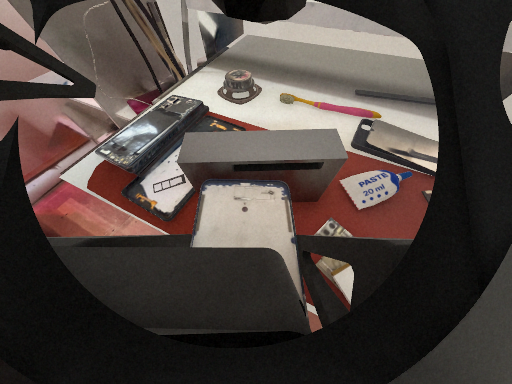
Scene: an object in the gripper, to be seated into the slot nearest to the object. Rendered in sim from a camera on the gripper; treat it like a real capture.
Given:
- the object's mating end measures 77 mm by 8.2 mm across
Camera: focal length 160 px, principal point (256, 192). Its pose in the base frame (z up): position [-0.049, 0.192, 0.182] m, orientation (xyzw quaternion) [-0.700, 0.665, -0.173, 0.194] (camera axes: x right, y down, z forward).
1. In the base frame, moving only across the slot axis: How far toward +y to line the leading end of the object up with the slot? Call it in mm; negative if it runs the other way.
-27.7
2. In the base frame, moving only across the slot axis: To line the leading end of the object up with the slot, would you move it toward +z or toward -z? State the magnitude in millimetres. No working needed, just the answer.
+z, 12.1 mm
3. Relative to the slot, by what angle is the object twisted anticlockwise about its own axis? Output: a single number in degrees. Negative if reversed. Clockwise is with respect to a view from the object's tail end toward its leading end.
-5
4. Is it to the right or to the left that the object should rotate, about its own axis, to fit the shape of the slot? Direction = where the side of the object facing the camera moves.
Left
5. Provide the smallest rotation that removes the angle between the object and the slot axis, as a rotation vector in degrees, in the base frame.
[0, -1, 0]
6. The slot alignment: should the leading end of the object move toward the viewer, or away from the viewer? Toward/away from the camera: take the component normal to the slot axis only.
Toward
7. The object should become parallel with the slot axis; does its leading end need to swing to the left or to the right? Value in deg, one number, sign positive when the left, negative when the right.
0
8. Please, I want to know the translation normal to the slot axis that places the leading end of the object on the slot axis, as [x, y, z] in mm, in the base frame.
[2.2, -27.7, 12.1]
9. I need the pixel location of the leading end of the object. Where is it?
(245, 181)
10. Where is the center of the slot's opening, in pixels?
(277, 167)
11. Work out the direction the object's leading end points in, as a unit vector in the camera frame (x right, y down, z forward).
[-0.02, -0.86, 0.51]
